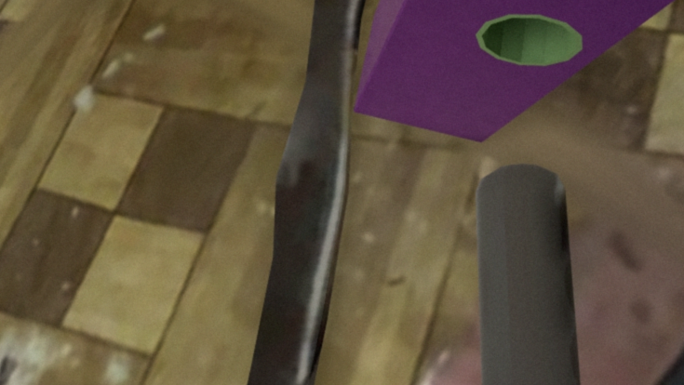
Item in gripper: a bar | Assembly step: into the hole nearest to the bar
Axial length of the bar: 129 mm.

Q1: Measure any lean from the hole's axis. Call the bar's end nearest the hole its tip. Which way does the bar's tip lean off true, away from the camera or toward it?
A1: Toward
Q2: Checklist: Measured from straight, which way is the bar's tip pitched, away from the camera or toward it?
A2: The tip is pitched 4° toward the camera.
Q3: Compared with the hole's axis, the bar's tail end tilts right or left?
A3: Right
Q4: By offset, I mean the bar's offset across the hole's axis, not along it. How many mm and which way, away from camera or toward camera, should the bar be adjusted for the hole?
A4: 11.5 mm toward the camera.
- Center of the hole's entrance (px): (528, 42)
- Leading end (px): (519, 165)
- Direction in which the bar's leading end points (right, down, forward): [0.00, -0.96, 0.29]
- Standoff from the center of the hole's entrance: 25.0 mm
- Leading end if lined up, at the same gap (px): (516, 149)
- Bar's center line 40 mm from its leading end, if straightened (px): (498, 355)
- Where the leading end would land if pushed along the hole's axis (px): (530, 65)
